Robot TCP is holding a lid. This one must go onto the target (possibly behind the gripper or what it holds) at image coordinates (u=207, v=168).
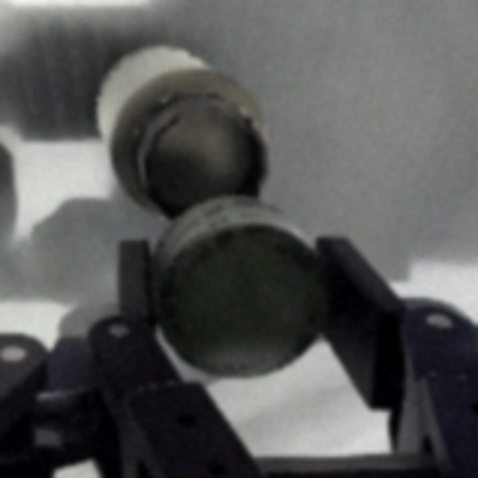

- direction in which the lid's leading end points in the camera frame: [-0.02, -0.30, 0.95]

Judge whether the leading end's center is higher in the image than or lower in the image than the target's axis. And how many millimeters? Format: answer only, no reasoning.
lower, 19.4 mm

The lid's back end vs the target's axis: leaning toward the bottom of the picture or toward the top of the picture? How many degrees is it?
down, 4 degrees
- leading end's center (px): [231, 273]
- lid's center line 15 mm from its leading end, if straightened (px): [249, 302]
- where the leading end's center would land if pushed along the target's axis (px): [209, 237]
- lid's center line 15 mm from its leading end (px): [244, 306]

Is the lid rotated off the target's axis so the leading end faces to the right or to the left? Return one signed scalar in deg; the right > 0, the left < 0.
4
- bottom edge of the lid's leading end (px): [227, 344]
